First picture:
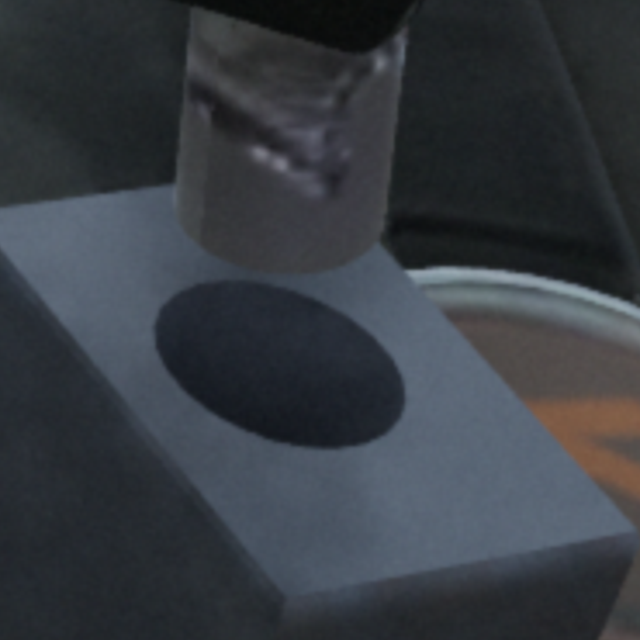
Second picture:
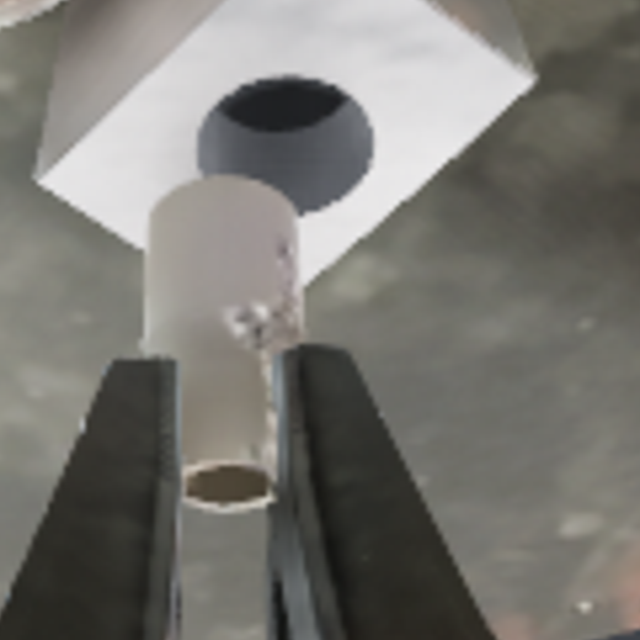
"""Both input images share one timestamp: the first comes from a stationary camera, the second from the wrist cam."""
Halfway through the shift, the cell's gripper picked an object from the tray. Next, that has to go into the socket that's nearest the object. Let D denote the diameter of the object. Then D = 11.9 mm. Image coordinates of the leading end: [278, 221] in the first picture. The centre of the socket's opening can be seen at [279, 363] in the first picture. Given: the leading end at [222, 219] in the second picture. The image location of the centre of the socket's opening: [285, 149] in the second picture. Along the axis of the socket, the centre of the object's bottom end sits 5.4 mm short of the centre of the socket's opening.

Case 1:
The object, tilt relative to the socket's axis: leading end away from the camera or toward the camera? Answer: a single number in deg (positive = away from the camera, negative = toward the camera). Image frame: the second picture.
-12
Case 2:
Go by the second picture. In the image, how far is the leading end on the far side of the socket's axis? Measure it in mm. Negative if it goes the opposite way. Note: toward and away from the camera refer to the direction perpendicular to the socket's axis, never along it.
3.0
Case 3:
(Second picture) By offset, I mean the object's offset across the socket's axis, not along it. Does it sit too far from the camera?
Yes.
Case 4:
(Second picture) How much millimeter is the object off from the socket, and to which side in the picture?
5.3 mm to the left
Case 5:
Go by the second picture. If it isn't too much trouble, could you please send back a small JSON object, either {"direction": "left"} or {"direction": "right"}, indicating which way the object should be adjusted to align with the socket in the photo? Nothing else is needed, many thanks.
{"direction": "right"}
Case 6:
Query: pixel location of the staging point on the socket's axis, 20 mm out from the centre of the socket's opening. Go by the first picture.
[388, 79]
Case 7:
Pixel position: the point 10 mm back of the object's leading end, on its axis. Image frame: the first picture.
[293, 70]
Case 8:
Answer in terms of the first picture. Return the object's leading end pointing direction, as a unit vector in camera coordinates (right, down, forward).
[-0.05, 0.88, 0.47]
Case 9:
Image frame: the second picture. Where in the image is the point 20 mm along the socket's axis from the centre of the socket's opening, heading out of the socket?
[297, 308]
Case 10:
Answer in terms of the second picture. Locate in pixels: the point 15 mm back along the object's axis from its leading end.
[225, 371]
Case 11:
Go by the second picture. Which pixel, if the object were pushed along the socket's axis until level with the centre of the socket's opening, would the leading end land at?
[222, 180]
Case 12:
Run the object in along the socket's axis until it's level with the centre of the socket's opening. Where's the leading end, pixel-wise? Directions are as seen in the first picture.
[250, 294]
